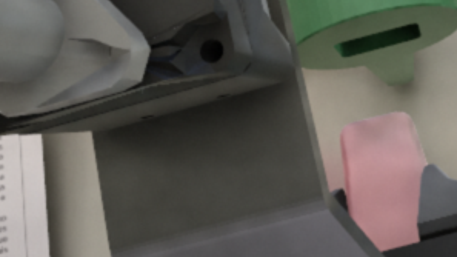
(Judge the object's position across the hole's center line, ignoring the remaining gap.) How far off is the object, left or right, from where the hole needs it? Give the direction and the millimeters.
6.9 mm left
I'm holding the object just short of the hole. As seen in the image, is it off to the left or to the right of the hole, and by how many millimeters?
To the left, 6.9 mm
